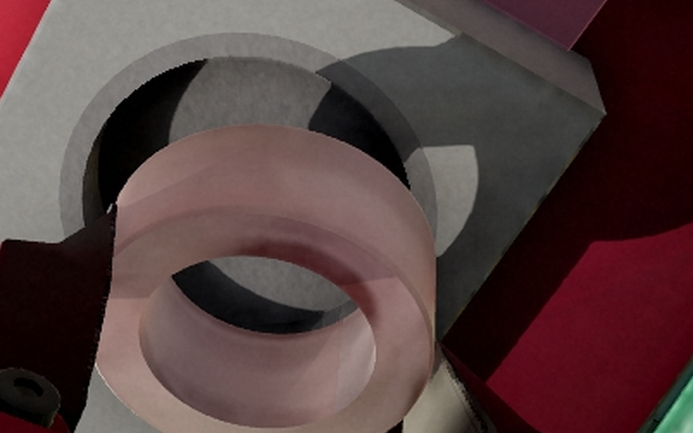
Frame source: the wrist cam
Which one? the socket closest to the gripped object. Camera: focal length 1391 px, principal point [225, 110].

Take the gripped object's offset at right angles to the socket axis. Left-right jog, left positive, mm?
5 mm
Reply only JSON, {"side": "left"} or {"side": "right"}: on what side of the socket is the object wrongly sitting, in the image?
{"side": "right"}
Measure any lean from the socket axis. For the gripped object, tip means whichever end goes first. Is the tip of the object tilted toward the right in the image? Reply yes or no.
no
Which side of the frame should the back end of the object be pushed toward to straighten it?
Left
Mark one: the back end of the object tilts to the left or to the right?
right
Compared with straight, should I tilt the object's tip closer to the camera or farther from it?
Farther from the camera.
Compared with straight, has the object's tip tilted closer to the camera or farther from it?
Closer to the camera.
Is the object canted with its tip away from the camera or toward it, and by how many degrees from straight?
Tip toward the camera, 14°
